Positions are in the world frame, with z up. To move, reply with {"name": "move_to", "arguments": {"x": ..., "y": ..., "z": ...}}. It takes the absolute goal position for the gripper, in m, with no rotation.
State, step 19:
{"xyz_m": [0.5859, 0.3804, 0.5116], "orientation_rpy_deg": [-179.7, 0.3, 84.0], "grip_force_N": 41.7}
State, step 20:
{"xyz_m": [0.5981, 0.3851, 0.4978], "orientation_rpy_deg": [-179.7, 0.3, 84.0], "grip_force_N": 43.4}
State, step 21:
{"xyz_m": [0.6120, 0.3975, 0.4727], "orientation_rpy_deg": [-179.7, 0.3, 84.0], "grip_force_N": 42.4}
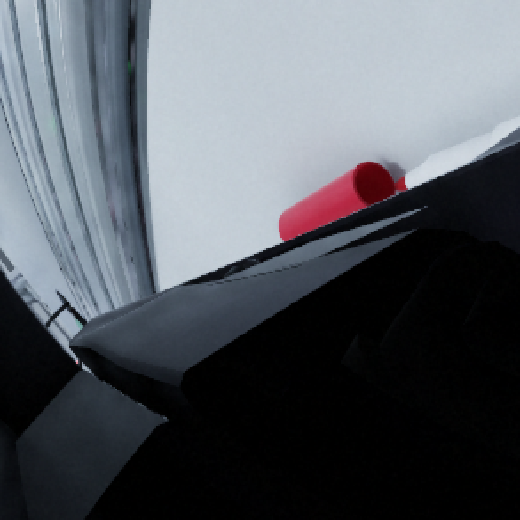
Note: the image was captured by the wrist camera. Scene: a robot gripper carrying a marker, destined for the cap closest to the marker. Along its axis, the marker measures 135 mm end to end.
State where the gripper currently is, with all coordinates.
[0.6120, 0.3975, 0.4727]
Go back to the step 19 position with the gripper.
{"name": "move_to", "arguments": {"x": 0.5859, "y": 0.3804, "z": 0.5116}}
